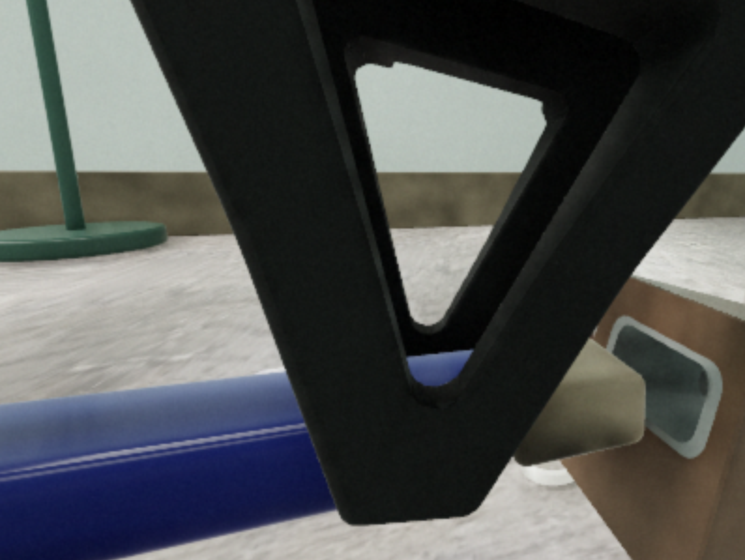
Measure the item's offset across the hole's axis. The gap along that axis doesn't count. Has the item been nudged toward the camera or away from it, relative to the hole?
Away from it
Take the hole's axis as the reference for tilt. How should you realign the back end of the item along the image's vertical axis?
Tilt it up
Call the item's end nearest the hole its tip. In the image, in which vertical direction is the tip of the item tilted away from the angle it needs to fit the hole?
Up
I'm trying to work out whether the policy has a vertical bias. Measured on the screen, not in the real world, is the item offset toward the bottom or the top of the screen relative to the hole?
Bottom
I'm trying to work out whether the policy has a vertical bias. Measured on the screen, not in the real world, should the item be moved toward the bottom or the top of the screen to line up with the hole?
Top
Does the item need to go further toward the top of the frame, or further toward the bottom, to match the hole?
Further toward the top
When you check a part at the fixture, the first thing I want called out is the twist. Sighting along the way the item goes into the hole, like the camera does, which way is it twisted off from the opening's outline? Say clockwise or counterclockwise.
counterclockwise
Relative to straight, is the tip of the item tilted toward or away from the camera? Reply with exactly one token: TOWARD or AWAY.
TOWARD
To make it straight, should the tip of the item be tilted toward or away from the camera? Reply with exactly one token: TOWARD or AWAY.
AWAY
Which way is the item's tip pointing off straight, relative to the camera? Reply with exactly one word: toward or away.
toward
